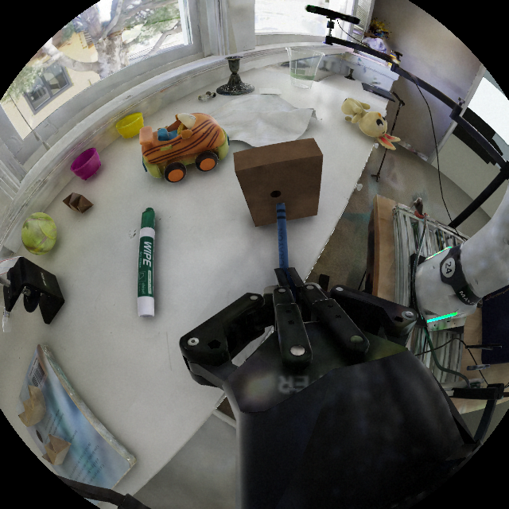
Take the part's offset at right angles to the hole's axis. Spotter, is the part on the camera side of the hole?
No
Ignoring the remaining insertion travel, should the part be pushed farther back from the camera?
No.
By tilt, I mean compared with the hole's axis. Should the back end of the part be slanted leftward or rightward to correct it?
It should be slanted rightward.
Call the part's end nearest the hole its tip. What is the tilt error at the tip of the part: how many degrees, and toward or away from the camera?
21° toward the camera
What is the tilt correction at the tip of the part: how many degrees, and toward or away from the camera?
21° away from the camera
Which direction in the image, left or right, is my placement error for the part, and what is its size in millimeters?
Right, 2 mm
